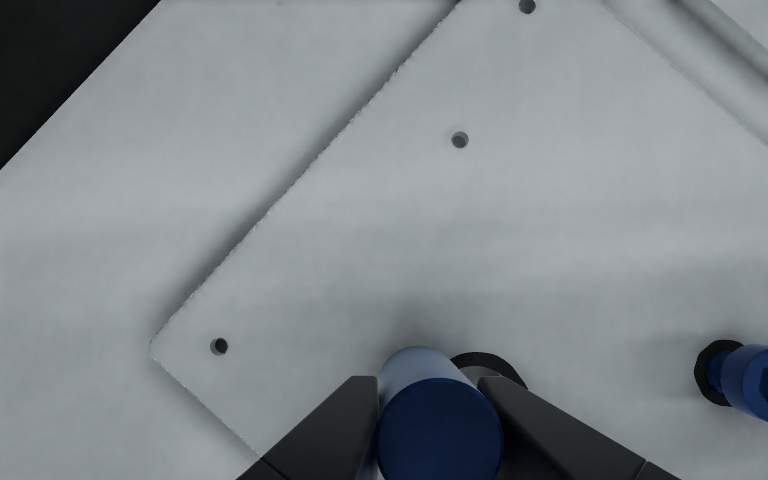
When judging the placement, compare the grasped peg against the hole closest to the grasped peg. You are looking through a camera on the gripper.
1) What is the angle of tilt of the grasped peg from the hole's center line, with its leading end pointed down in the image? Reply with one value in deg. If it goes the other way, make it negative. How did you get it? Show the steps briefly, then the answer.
Leading end at [418, 387]
30 mm back along its center line: [428, 414]
If it were straight, that would be at [430, 415]
The difference has a component of 1.4 px up in the image
At about 6.77 px/mm, that's 1.4 / 6.77 = 0.2 mm
Its rear end leans asin(0.2 / 30) = 0° that way
Answer: 0
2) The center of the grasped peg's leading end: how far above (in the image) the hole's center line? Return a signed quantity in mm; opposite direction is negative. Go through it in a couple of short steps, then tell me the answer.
Leading end at [418, 387], hole at [475, 411]
Gap along the axis ≈ 0.2 mm
Pushed straight in, it lands at [418, 387]
Its miss has a component of 23.9 px up in the image
Scale that way ≈ 5.29 px/mm
Offset = 23.9 / 5.29 = 4.5 mm
Answer: +4.5
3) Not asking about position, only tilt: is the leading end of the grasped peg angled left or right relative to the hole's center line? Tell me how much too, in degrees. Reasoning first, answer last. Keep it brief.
Leading end at [418, 387]
30 mm back along its center line: [428, 414]
If it were straight, that would be at [430, 415]
The difference has a component of 2.3 px left
At about 6.68 px/mm, that's 2.3 / 6.68 = 0.3 mm
Its rear end leans asin(0.3 / 30) = 1° that way, so its leading end points right
Answer: Right, 1°
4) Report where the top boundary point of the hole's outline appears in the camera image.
[474, 365]
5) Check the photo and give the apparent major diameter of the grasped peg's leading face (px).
85 px
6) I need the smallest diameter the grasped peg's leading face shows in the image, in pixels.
83 px
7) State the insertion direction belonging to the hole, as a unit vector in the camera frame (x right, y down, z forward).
[-0.02, 0.06, 1.00]
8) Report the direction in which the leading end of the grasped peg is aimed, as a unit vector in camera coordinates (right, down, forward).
[0.00, 0.07, 1.00]
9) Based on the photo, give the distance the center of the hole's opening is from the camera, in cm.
14.3 cm
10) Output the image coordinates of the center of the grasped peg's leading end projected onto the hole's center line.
[475, 411]
